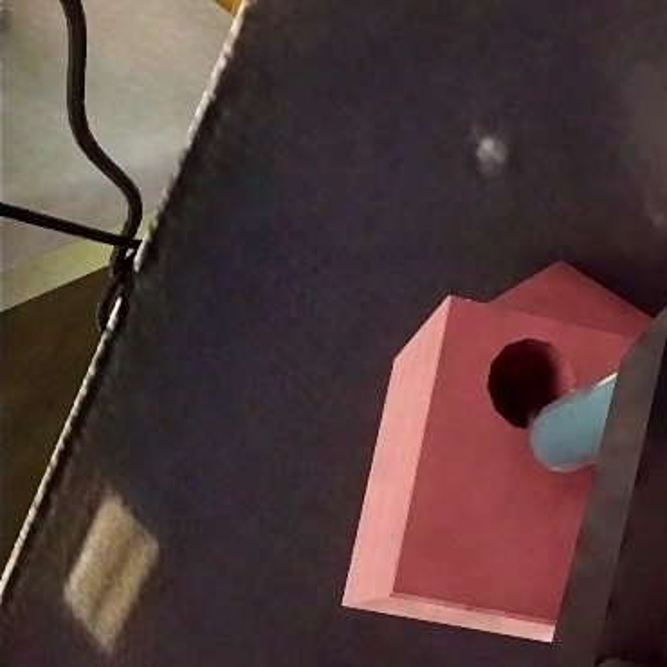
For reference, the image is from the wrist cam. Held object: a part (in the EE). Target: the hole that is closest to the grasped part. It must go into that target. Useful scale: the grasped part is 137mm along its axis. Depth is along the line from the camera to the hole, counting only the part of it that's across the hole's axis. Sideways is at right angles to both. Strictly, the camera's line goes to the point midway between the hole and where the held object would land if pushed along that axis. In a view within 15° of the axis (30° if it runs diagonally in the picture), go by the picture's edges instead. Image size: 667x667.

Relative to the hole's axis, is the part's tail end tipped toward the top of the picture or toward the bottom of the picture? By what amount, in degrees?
down, 1 degree
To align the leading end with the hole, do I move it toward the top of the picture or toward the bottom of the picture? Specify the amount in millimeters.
up, 10 mm
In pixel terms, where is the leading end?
(560, 438)
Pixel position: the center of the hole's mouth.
(532, 383)
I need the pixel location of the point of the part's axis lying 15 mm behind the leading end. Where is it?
(589, 425)
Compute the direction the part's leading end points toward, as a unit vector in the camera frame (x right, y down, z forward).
[-0.31, 0.35, 0.88]
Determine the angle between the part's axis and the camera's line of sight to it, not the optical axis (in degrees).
19 degrees
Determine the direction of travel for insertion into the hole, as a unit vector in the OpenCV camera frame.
[-0.30, 0.37, 0.88]
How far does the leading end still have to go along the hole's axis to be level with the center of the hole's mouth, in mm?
7 mm
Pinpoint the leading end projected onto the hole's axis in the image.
(543, 376)
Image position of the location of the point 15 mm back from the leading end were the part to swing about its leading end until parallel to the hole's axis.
(589, 423)
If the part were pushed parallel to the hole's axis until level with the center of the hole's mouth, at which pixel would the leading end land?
(548, 444)
